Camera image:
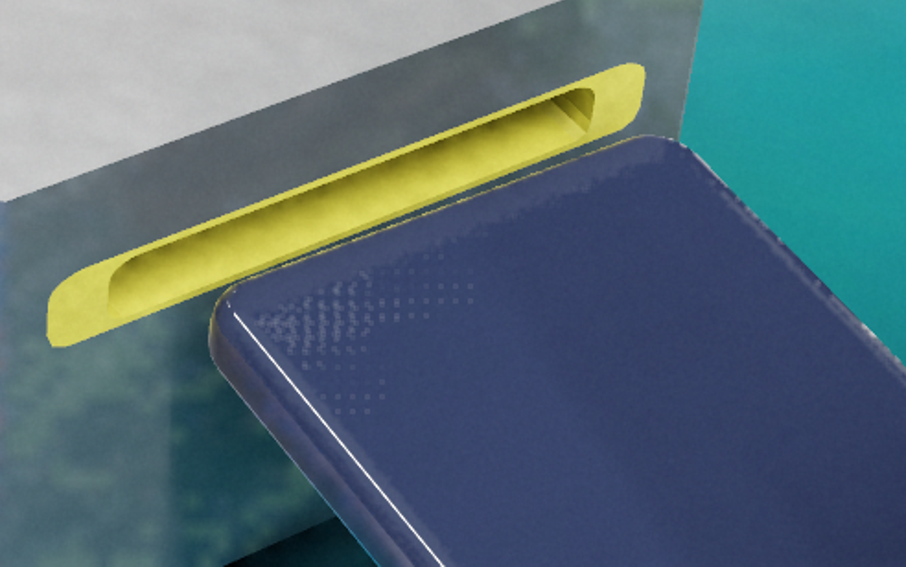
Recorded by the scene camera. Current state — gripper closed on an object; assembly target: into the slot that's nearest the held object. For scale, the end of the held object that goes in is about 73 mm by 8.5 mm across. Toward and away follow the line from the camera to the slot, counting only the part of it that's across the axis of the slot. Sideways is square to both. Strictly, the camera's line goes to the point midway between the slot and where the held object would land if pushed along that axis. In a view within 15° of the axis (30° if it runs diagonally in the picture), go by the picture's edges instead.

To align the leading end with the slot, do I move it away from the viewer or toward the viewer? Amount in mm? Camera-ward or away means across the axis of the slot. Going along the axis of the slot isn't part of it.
Toward, 5.9 mm
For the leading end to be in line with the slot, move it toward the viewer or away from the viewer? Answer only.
Toward
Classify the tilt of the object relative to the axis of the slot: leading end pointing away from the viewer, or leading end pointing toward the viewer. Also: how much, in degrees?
Toward, 1°
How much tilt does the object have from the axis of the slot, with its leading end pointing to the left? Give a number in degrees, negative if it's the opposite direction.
-3
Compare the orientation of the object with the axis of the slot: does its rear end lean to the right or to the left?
Left
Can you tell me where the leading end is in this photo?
(436, 223)
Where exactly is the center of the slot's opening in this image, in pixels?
(361, 197)
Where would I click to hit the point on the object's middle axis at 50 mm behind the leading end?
(670, 483)
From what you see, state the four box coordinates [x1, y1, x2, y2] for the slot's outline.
[108, 87, 591, 318]
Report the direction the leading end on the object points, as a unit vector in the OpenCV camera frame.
[-0.58, -0.61, 0.54]
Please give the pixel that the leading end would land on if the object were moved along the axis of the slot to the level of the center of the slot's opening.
(405, 192)
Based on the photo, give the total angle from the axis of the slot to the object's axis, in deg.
3°
